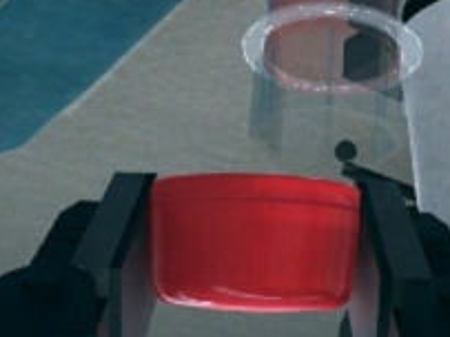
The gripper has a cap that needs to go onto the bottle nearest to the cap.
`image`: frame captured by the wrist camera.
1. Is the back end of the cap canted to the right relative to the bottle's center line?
yes

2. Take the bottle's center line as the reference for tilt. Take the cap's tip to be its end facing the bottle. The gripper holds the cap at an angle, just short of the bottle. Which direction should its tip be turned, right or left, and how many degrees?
Right, 3 degrees

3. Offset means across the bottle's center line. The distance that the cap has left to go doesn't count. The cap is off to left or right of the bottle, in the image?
Left

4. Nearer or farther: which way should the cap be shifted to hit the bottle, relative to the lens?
Farther

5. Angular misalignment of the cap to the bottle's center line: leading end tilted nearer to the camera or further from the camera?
nearer

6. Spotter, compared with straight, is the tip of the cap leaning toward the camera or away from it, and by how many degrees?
Toward the camera, 15°

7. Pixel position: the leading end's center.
(256, 186)

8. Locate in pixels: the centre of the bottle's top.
(326, 141)

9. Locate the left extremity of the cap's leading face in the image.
(153, 183)

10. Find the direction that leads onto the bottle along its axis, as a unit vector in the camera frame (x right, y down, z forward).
[0.08, -0.86, 0.51]

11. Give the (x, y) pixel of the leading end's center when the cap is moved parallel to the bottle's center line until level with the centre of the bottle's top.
(263, 112)

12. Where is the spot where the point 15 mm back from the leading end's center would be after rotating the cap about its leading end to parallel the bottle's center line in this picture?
(247, 282)
